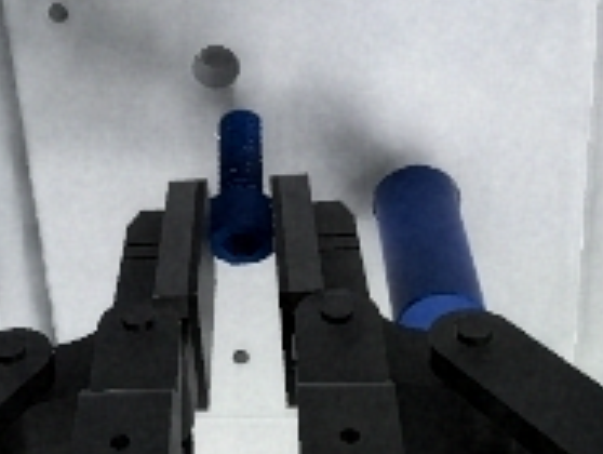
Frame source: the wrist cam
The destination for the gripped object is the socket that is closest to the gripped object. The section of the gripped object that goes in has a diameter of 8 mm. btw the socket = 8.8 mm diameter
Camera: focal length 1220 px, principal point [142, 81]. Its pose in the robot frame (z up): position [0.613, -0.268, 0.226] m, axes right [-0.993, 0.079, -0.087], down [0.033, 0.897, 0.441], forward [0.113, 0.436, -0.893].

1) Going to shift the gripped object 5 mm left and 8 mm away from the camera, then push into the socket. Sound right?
No. That move goes the wrong way. Tilt the gripped object's tail end 3° left and 21° toward the camera, pivoting on its leading end. Move the gripped object 5 mm left and 8 mm toward the camera. Then slide it straight in.
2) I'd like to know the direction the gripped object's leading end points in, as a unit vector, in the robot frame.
[0.01, -0.36, -0.93]
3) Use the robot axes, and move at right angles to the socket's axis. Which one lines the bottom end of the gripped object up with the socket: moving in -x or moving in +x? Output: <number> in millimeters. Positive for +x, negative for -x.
4
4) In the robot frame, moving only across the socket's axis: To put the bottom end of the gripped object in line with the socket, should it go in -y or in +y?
-y
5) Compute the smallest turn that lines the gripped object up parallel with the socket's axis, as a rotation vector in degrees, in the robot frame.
[21, 1, 0]
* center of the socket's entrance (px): [215, 67]
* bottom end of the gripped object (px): [239, 122]
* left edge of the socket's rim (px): [191, 66]
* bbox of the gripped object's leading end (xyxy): [218, 108, 261, 135]
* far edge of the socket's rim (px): [214, 88]
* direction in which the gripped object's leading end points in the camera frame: [0.04, -0.74, 0.67]
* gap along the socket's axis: 6 mm
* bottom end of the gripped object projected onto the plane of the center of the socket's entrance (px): [240, 108]
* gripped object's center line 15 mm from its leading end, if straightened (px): [238, 161]
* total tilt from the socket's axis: 21°
